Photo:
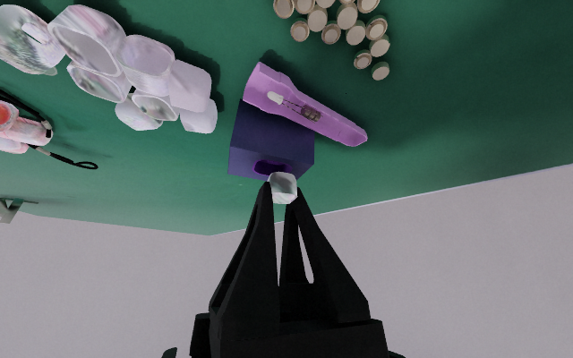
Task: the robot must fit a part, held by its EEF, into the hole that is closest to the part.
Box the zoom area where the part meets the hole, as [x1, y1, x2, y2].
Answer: [230, 120, 330, 220]
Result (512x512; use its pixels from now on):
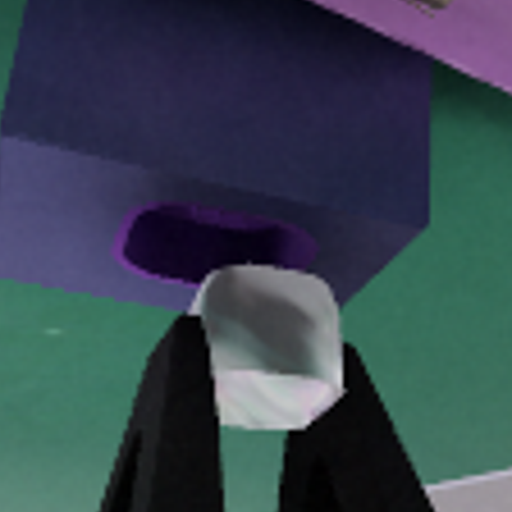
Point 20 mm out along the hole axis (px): (196, 395)
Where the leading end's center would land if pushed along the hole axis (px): (261, 275)
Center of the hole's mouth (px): (212, 252)
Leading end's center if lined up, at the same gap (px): (210, 268)
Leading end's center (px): (260, 291)

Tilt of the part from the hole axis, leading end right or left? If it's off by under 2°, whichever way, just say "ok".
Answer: Left

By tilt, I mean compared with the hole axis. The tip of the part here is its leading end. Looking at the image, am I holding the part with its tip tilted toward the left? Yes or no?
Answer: Yes
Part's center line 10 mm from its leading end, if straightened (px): (254, 358)

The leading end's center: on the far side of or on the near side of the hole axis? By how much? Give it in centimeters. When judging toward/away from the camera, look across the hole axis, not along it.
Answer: 0.60 cm to the far side

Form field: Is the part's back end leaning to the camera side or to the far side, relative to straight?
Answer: The back end leans 6° to the camera side.
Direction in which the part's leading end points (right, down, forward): [-0.01, -0.88, 0.47]
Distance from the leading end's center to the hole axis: 0.92 cm
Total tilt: 8°
